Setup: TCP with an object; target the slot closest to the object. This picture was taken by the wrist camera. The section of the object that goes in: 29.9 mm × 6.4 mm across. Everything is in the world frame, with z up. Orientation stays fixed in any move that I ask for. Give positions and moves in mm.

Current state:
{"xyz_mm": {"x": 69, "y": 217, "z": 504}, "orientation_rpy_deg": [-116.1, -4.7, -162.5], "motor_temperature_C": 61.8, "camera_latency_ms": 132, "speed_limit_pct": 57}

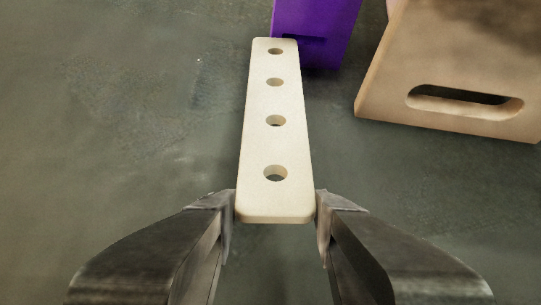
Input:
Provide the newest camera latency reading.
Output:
132 ms
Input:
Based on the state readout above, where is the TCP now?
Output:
{"x": 69, "y": 217, "z": 504}
